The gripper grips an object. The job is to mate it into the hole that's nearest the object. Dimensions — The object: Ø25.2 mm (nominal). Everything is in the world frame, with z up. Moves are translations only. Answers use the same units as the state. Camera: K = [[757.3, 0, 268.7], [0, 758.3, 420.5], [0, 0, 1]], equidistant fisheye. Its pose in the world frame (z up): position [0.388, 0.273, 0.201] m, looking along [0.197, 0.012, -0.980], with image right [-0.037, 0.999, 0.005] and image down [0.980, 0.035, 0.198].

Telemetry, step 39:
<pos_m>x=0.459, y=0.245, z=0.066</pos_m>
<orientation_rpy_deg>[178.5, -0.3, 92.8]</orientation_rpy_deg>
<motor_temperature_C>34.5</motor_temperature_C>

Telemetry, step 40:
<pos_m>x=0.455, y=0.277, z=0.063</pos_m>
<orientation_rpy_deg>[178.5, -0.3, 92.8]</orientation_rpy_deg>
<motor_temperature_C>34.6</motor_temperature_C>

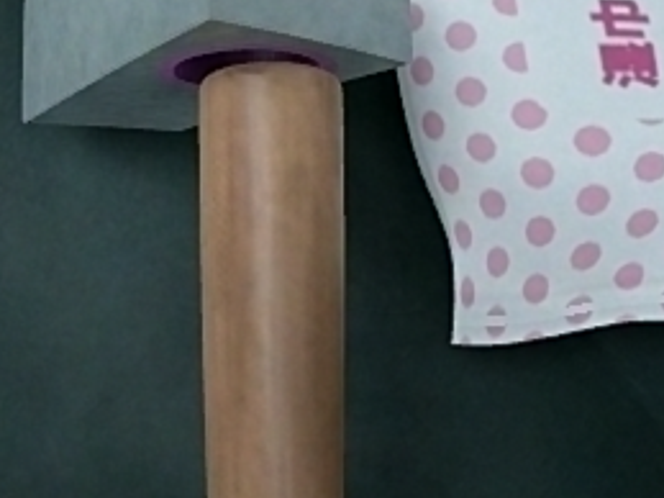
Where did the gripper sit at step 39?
x=0.459, y=0.245, z=0.066

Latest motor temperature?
34.6 C

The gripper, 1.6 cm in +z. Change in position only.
x=0.000, y=0.000, z=0.016
